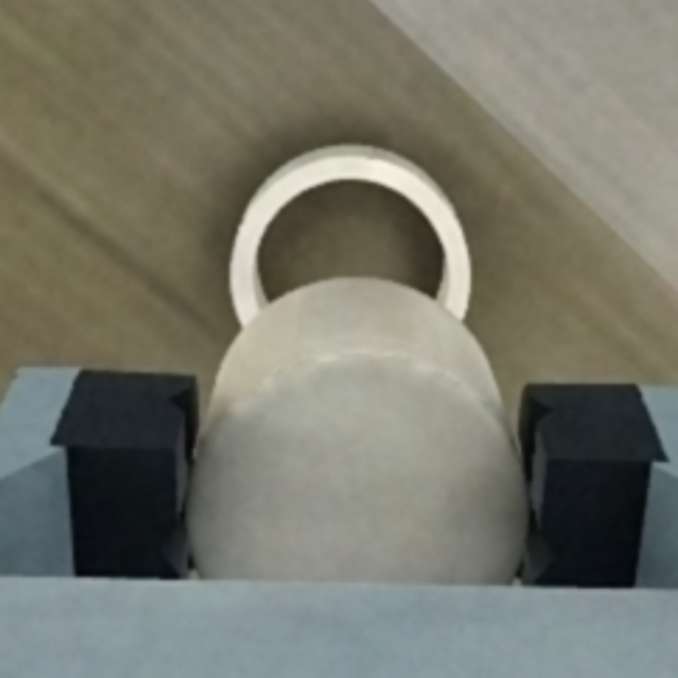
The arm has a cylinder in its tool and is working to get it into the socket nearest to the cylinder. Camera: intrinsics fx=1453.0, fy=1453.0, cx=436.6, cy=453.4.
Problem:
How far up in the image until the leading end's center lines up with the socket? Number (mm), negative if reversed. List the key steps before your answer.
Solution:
Leading end at [356, 414], socket at [350, 278]
Gap along the axis ≈ 96.9 mm
Pushed straight in, it lands at [357, 233]
Its miss has a component of 45.5 px up in the image
Scale that way ≈ 5.95 px/mm
Offset = 45.5 / 5.95 = 7.6 mm
=> -7.6
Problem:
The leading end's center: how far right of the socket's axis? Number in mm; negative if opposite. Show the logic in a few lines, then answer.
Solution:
Leading end at [356, 414], socket at [350, 278]
Gap along the axis ≈ 96.9 mm
Pushed straight in, it lands at [357, 233]
Its miss has a component of 8.2 px right
Scale that way ≈ 6.03 px/mm
Offset = 8.2 / 6.03 = 1.4 mm
=> 1.4
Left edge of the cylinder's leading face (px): [212, 417]
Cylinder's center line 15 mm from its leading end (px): [357, 464]
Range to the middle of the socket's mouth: 24.5 cm
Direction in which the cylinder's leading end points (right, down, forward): [-0.06, -0.33, 0.94]
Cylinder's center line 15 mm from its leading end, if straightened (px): [355, 464]
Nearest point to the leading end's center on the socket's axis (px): [344, 484]
